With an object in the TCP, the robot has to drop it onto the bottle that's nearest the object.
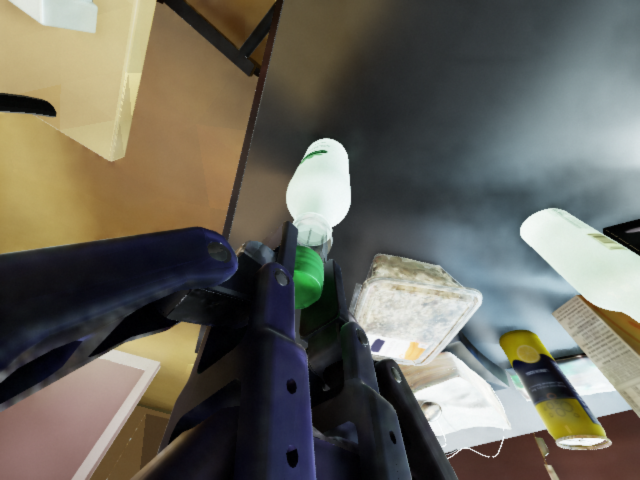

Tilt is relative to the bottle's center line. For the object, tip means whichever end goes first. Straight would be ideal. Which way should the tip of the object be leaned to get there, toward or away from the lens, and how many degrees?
Toward the lens, 3°
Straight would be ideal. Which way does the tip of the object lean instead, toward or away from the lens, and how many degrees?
Away from the lens, 3°
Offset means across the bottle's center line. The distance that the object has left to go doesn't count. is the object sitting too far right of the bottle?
no
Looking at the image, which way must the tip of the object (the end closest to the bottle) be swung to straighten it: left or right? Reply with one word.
right
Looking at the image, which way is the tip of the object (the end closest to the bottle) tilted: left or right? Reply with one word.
left
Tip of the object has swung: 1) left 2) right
1
